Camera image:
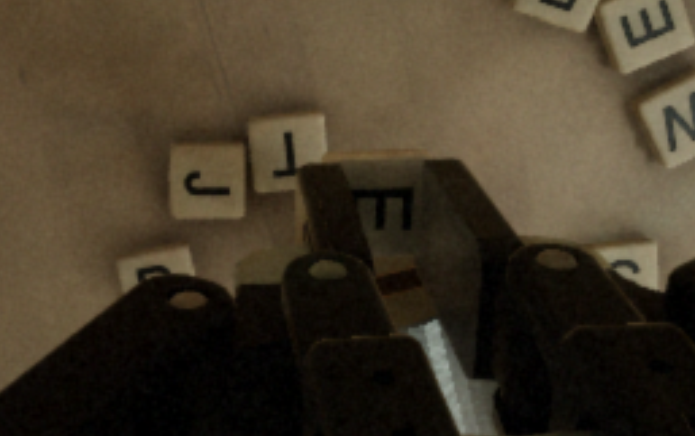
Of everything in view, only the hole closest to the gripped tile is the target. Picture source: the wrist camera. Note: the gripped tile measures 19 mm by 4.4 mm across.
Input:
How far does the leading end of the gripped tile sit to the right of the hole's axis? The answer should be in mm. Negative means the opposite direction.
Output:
0.3
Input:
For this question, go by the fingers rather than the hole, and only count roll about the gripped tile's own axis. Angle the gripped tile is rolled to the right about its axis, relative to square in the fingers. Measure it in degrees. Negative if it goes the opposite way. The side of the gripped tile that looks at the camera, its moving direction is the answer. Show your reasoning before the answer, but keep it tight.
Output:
Across its leading end, its midline runs from [321, 255] to [427, 252]
Square in the fingers, that would run from [321, 255] to [427, 251]
So it's rolled about 2° to the left
Final answer: -2
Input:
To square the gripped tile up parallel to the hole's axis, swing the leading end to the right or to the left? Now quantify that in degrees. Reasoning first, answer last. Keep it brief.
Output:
Leading end at [374, 253]
10 mm back along its center line: [376, 202]
If it were straight, that would be at [360, 201]
The difference has a component of 14.8 px to the right
At about 5.77 px/mm, that's 14.8 / 5.77 = 2.6 mm
Its tail end leans asin(2.6 / 10) = 15° that way, so its leading end points to the left
Final answer: right, 15°
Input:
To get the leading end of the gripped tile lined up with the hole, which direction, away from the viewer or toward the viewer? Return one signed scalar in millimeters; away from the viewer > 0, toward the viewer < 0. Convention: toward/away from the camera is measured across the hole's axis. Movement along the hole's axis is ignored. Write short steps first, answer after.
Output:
Leading end at [374, 253], hole at [381, 286]
Gap along the axis ≈ 10.6 mm
Pushed straight in, it lands at [388, 307]
Its miss has a component of 22.0 px toward the viewer
Scale that way ≈ 2.09 px/mm
Offset = 22.0 / 2.09 = 10.5 mm
Final answer: 10.5
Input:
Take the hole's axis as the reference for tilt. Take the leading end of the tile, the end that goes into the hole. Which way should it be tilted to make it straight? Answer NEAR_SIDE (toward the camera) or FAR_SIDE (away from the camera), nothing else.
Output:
NEAR_SIDE
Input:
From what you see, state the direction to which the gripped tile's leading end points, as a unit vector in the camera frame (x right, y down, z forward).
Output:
[0.04, 0.93, 0.36]
